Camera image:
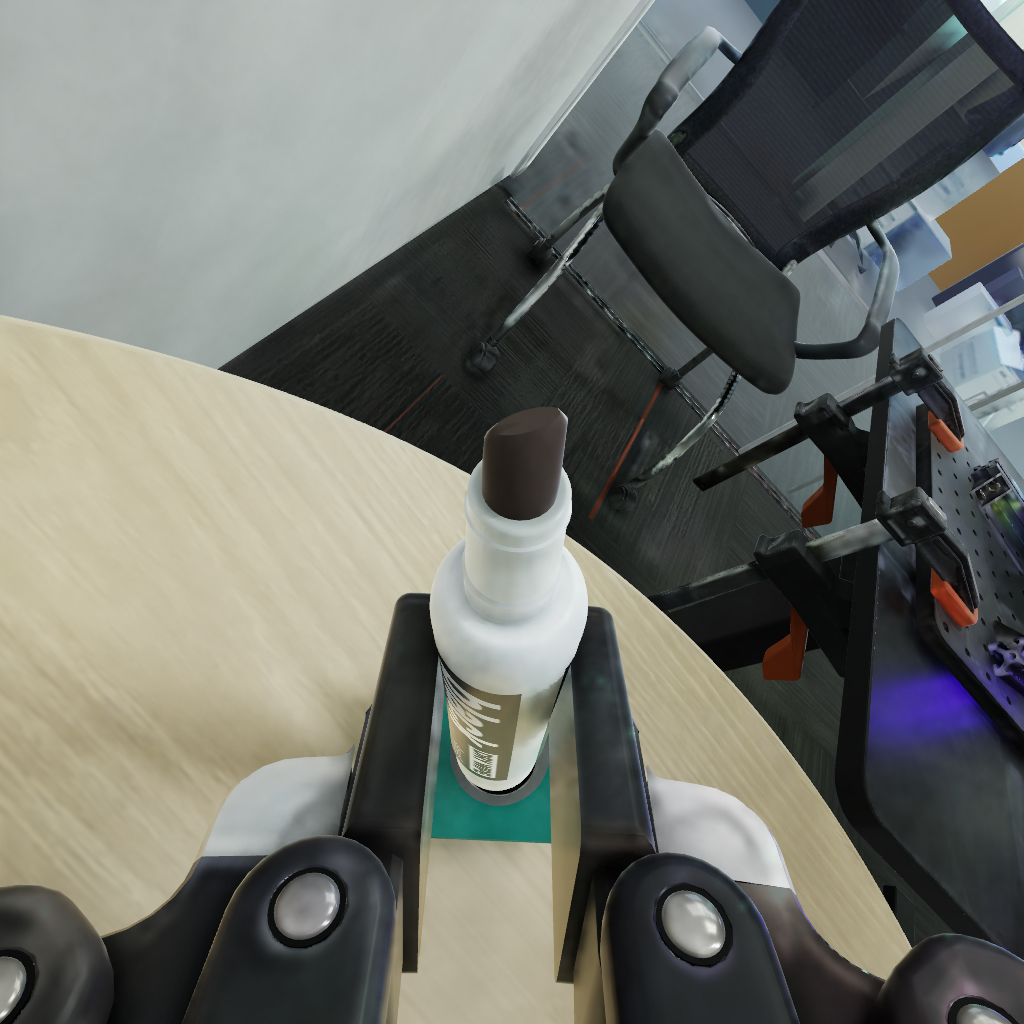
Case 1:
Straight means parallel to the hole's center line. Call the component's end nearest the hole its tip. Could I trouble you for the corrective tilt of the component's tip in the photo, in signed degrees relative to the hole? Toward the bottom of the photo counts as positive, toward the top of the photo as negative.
-7°

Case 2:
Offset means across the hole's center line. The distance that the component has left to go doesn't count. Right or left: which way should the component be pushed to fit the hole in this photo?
It should be pushed to the right.
